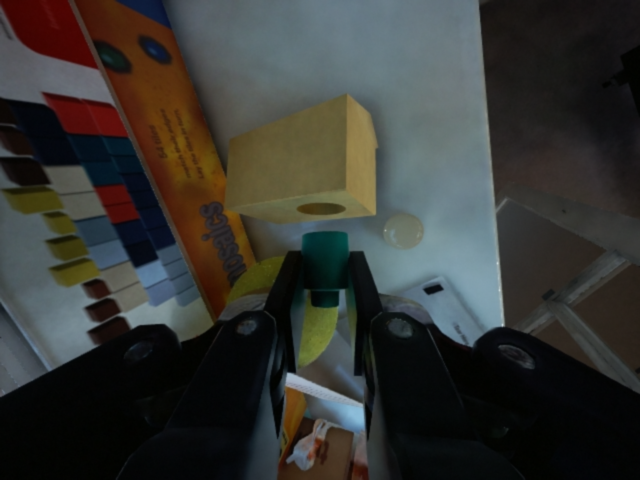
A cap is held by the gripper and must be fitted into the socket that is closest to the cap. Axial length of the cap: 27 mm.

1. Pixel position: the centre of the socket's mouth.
(320, 209)
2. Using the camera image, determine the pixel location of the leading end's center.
(324, 234)
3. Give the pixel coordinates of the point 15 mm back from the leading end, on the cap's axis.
(324, 272)
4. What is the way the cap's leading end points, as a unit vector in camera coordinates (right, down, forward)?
[0.00, -0.99, 0.12]
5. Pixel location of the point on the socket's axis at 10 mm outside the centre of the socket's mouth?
(320, 233)
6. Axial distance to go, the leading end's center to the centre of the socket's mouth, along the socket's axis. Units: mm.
10.3 mm
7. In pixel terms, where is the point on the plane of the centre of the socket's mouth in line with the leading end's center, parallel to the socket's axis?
(325, 208)
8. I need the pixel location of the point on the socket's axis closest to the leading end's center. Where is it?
(320, 234)
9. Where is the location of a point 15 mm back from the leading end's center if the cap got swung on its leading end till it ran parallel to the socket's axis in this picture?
(324, 272)
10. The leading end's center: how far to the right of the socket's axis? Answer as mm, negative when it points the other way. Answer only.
1.8
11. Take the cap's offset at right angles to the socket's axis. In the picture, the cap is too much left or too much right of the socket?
Too much right
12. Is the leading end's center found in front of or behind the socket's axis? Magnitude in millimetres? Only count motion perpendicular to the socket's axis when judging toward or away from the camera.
in front, 1.8 mm
